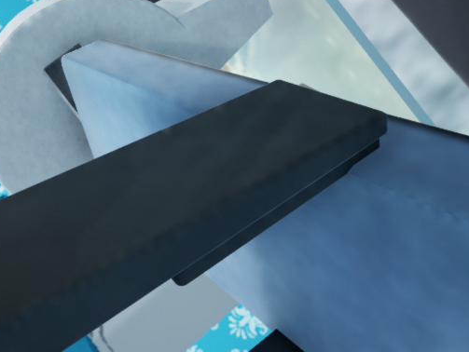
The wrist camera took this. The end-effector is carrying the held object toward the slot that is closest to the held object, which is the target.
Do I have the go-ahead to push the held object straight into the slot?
No. Tilt the held object's tail end 15 degrees to the left, pivoting on its leading end. Roll it 16 degrees anticlockwise, as seen from its tail end. Move the held object 0.0036 m to the right and 0.0018 m toward the bottom of the picture. Then push it straight in.
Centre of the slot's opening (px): (107, 115)
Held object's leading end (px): (102, 116)
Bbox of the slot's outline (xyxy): [40, 39, 164, 182]
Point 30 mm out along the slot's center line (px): (125, 137)
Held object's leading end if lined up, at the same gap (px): (110, 119)
